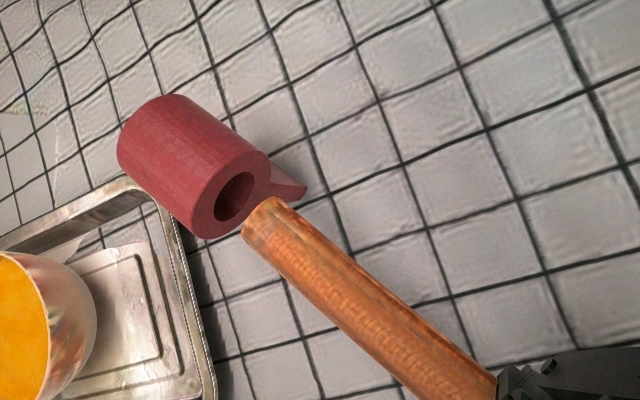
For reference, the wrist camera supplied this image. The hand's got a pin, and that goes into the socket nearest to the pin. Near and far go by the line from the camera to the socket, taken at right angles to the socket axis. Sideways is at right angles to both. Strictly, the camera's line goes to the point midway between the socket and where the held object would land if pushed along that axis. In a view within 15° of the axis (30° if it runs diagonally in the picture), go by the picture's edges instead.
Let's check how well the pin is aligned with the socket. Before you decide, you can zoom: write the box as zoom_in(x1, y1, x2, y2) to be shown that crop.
zoom_in(180, 60, 490, 370)
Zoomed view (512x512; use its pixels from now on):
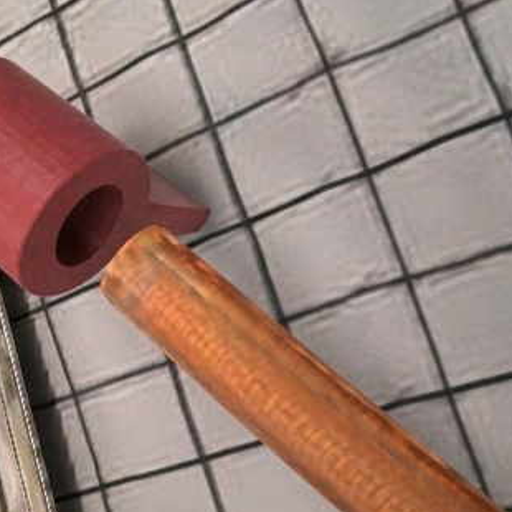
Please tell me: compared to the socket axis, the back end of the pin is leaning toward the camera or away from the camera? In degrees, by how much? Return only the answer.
Away, 6°
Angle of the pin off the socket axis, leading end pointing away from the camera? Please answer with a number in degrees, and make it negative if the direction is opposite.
-6
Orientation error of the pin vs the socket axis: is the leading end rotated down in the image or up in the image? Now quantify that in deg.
Up, 1°
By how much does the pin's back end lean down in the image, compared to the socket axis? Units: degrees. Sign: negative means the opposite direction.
1
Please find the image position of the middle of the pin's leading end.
(128, 258)
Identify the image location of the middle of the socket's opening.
(90, 226)
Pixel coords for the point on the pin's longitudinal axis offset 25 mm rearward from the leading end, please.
(196, 316)
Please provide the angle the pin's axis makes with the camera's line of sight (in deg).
71°
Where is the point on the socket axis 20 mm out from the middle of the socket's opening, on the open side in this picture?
(140, 267)
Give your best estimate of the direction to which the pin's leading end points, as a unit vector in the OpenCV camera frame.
[-0.76, -0.61, 0.25]
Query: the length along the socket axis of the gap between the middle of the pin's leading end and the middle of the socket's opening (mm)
16 mm
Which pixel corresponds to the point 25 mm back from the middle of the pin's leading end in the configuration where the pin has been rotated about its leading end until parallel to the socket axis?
(196, 313)
